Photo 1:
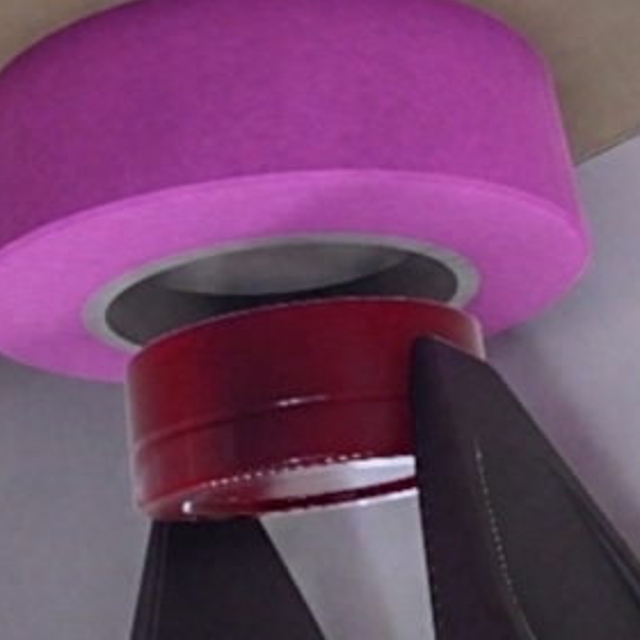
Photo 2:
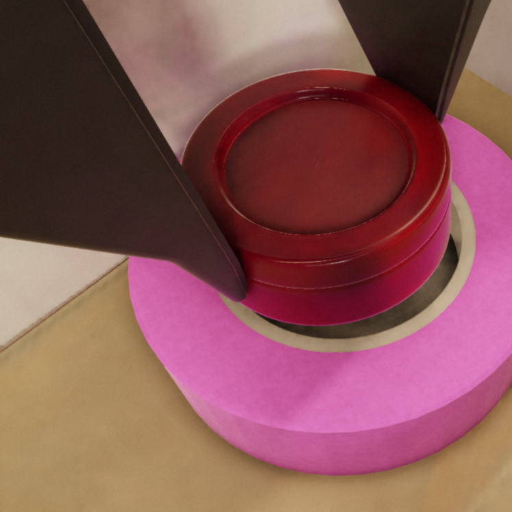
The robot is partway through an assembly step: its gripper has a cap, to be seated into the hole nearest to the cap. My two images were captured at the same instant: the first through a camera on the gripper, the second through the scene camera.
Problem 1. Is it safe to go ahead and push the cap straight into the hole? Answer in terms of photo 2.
Not yet. Shift the cap 2 mm to the right and 2 mm away from the viewer. Then guide it straight in.

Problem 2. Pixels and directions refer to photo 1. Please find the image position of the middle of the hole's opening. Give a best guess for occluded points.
(284, 308)

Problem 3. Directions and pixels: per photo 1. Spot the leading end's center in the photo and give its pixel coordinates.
(304, 354)

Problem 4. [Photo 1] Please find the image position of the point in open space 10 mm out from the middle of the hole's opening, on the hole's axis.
(291, 383)

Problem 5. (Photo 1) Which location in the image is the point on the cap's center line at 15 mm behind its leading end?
(318, 475)

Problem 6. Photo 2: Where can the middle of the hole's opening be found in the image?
(343, 233)

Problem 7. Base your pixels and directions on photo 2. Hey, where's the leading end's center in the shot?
(328, 220)

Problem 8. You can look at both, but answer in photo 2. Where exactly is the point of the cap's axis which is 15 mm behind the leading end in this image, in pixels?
(317, 163)

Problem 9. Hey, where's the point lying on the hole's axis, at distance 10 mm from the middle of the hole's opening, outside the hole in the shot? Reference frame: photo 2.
(338, 200)

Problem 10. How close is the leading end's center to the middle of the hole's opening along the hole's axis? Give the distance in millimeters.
7 mm

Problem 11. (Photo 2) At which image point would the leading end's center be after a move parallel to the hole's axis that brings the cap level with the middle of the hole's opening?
(332, 243)

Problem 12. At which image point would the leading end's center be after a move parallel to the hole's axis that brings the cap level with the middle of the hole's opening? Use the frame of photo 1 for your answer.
(299, 301)

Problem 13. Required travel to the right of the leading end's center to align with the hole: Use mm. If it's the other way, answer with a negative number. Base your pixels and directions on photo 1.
-2
